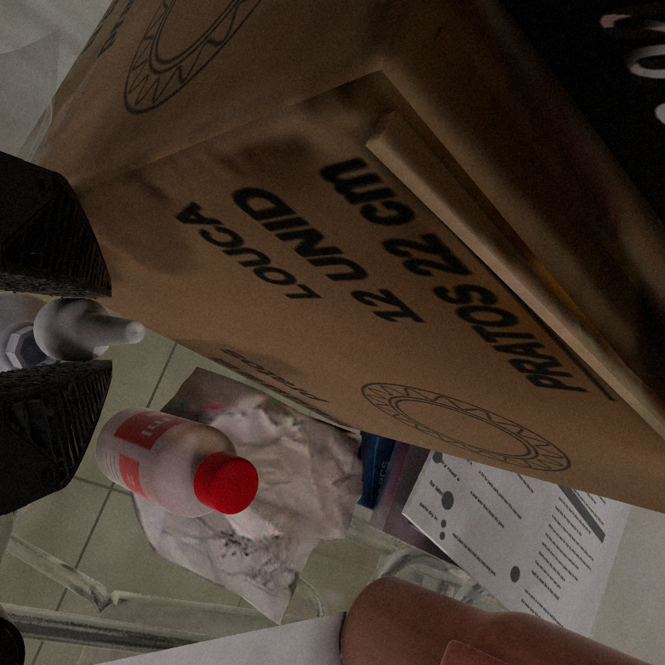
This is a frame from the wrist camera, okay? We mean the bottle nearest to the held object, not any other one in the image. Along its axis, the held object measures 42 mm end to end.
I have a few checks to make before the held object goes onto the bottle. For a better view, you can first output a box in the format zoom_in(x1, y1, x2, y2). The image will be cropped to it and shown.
zoom_in(0, 250, 180, 430)
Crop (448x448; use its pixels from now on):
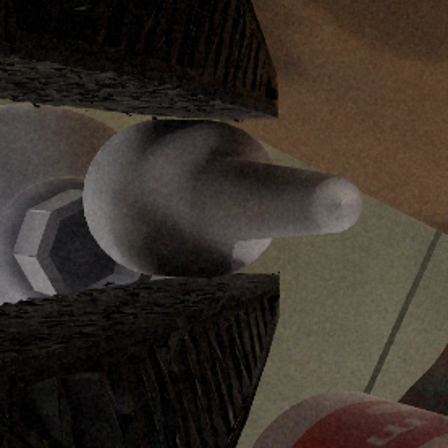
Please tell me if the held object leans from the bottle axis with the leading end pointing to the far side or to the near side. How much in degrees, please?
7° to the near side
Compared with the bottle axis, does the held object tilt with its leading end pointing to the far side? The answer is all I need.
No
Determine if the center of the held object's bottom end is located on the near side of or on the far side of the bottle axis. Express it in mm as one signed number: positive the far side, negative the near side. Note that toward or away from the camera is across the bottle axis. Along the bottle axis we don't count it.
4.4
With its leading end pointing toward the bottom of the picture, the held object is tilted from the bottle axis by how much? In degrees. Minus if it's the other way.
1
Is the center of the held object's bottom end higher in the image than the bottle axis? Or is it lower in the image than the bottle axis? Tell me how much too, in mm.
7.3 mm higher
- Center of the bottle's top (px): (100, 250)
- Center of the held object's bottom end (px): (159, 197)
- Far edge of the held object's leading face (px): (233, 206)
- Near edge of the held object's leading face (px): (79, 187)
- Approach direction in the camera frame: [-0.65, -0.03, 0.76]
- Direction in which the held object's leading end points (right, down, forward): [-0.75, -0.02, 0.66]
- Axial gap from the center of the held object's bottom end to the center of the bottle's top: 5.7 mm
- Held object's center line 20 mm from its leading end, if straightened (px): (215, 201)
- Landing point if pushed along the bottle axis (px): (144, 196)
